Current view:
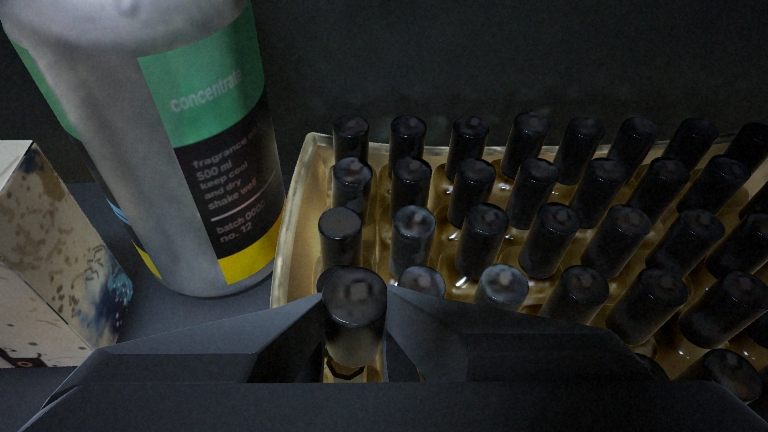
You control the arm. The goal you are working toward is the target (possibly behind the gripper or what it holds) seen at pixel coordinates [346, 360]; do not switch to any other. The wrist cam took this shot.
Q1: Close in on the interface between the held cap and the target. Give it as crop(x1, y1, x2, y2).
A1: crop(280, 220, 450, 390)
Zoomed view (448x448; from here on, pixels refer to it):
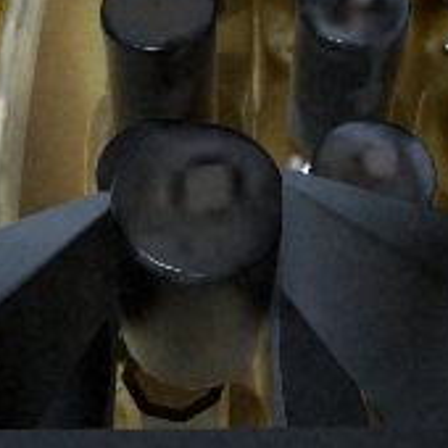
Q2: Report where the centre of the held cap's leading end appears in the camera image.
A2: [195, 318]
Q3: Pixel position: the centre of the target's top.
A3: [175, 370]
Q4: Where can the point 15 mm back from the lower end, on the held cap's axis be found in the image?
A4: [197, 262]
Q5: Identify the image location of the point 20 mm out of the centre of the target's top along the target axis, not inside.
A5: [170, 285]
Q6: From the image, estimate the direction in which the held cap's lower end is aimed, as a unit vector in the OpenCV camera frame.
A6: [-0.06, 0.58, 0.81]
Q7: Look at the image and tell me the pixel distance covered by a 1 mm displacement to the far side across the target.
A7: 8.7
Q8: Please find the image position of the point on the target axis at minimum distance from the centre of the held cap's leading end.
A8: [173, 344]
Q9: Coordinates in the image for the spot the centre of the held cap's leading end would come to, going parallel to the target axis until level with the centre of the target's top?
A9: [195, 345]
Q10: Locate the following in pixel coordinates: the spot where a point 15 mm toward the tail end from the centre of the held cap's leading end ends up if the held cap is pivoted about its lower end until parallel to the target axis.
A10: [193, 250]
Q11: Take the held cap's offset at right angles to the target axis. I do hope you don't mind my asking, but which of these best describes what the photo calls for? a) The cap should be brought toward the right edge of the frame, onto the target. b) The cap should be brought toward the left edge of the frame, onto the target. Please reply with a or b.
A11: b
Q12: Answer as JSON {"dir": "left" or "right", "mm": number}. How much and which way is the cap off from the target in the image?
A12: {"dir": "right", "mm": 2.4}
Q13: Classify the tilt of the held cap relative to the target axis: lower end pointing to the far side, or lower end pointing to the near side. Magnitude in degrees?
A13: far side, 5 deg
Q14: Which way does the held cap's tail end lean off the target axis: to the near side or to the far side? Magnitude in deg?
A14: near side, 5 deg
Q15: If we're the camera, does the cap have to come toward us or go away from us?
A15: toward us
